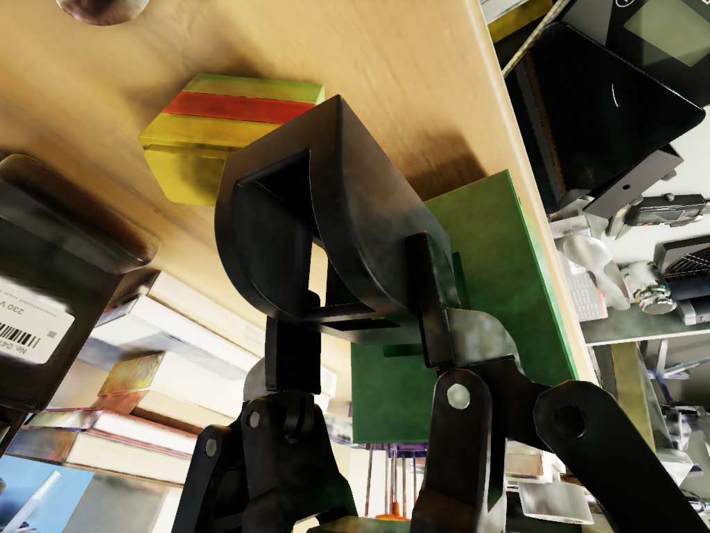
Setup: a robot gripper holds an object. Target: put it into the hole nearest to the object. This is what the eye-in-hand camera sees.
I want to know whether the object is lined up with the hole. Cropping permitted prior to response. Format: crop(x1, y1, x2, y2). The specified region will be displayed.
crop(210, 100, 530, 420)
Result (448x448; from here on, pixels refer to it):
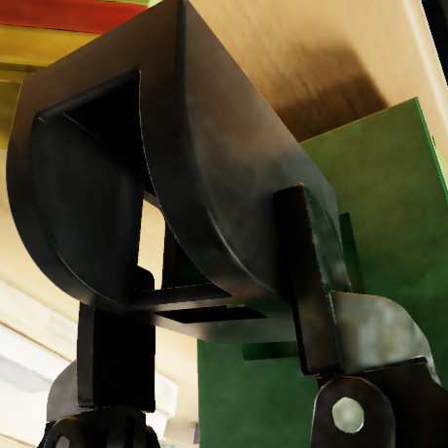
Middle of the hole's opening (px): (296, 289)
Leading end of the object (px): (275, 272)
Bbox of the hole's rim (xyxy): [235, 210, 376, 368]
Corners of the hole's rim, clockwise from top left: (235, 244), (348, 210), (376, 348), (243, 368)
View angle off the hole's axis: 28°
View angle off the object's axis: 31°
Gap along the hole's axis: 18 mm
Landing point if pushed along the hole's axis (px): (297, 288)
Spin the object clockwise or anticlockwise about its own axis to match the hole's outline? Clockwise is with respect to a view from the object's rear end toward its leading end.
Anticlockwise
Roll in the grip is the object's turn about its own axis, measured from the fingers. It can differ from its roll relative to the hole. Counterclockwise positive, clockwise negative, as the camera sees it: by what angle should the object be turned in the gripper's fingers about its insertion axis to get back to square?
5°
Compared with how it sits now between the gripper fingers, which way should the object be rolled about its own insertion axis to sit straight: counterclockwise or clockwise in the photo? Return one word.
counterclockwise
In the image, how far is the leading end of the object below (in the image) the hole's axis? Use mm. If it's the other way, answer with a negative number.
0
